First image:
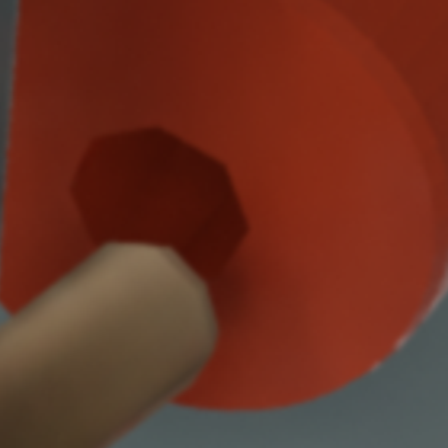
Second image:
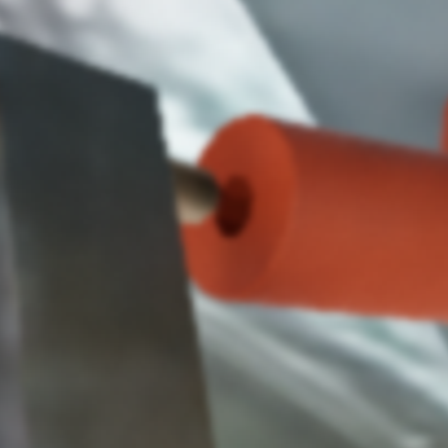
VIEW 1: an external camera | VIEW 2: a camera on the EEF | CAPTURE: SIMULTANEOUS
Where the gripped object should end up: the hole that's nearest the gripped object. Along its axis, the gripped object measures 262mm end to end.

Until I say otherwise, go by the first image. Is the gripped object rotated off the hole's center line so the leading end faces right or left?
right
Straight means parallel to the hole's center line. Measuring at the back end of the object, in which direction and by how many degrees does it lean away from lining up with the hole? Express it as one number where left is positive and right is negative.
+14°
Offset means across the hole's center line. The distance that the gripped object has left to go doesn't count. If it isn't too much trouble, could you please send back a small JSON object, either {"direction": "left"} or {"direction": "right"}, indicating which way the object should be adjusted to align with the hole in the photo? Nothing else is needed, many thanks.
{"direction": "left"}
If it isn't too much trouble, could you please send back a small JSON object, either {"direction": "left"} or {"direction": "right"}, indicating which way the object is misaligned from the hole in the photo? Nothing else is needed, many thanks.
{"direction": "right"}
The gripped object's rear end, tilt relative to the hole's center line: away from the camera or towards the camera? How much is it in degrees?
away, 7°
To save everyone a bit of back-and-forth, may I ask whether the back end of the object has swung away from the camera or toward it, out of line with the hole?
Away
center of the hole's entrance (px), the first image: (156, 207)
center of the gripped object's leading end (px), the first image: (174, 295)
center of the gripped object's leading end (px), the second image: (203, 199)
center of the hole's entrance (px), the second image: (233, 206)
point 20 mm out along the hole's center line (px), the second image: (83, 178)
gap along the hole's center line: 2 mm
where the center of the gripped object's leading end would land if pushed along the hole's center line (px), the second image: (220, 202)
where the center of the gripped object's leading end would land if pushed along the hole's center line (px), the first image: (212, 250)
